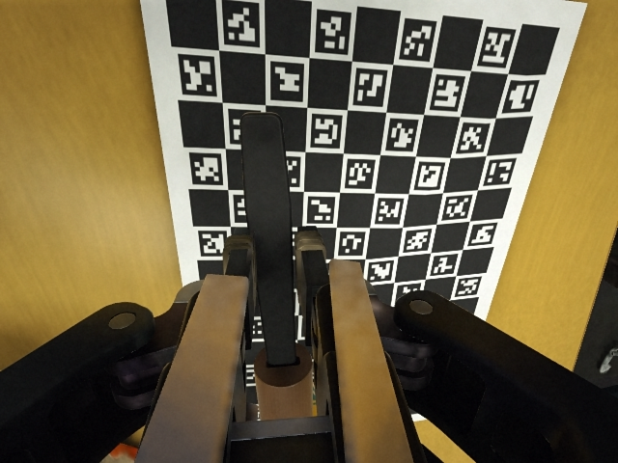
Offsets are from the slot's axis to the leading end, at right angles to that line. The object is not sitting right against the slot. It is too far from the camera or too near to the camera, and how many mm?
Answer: Too near to the camera, by 2.8 mm.
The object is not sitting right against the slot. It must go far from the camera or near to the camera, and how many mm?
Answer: Far from the camera, by 2.8 mm.
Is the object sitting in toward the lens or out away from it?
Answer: in
